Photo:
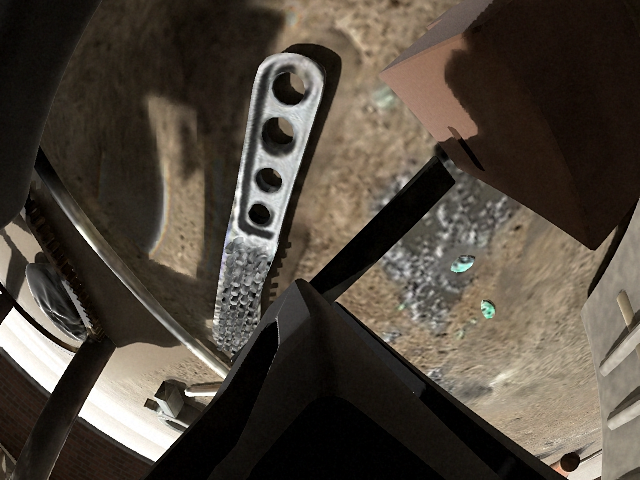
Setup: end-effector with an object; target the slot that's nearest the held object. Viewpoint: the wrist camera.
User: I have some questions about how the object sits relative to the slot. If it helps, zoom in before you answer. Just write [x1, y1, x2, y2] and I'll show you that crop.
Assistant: [300, 60, 550, 310]
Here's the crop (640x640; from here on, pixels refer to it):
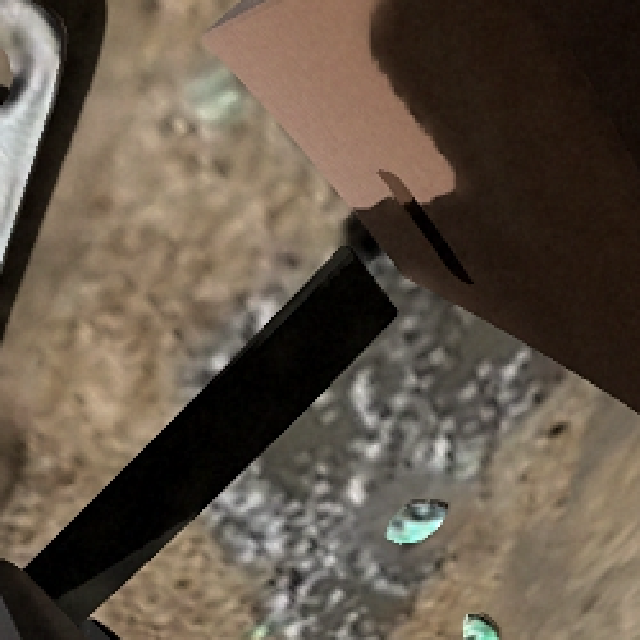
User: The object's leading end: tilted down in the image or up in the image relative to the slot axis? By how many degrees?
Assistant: Up, 3.3 degrees
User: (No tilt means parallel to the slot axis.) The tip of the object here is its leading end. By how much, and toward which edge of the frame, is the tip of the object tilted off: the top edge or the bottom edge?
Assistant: 3.3° toward the top edge
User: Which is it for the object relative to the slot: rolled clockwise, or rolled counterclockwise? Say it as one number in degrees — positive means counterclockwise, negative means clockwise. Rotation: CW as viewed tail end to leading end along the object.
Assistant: -16.5
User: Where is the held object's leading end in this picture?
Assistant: (373, 278)
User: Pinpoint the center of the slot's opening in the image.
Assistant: (427, 227)
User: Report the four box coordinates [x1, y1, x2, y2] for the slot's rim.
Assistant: [373, 168, 477, 287]
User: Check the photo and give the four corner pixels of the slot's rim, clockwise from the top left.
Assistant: (373, 168), (395, 172), (477, 287), (452, 276)
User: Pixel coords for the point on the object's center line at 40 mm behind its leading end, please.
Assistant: (92, 560)
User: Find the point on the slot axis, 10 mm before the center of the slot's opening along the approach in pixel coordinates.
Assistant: (355, 294)
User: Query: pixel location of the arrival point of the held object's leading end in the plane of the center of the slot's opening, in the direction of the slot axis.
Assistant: (427, 228)
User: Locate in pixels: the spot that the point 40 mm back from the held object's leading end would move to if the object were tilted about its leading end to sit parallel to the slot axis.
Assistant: (78, 543)
